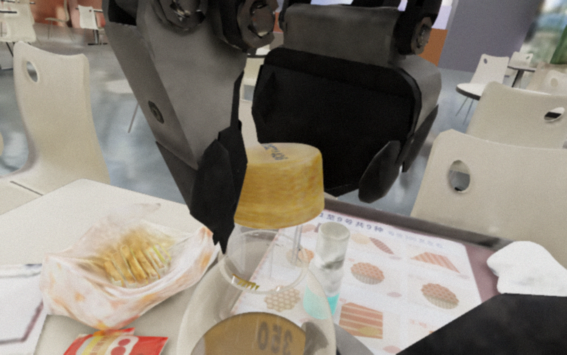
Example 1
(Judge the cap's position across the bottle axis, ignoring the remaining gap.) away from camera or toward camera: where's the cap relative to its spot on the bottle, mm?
toward camera, 2.0 mm
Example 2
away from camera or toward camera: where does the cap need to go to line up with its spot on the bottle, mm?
away from camera, 2.0 mm
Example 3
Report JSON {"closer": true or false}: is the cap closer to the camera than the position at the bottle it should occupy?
{"closer": true}
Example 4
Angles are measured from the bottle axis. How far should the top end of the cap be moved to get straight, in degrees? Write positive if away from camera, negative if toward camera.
-10°
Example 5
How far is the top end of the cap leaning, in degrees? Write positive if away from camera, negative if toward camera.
+10°
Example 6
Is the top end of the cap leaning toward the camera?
No
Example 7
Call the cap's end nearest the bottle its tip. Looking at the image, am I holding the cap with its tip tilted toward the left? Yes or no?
No
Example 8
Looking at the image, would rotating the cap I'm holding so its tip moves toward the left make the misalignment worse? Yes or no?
No
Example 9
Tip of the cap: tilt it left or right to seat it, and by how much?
Left by 9°
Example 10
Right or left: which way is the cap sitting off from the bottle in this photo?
right
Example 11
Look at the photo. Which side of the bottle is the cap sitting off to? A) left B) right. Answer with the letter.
B
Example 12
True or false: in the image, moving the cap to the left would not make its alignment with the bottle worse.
True
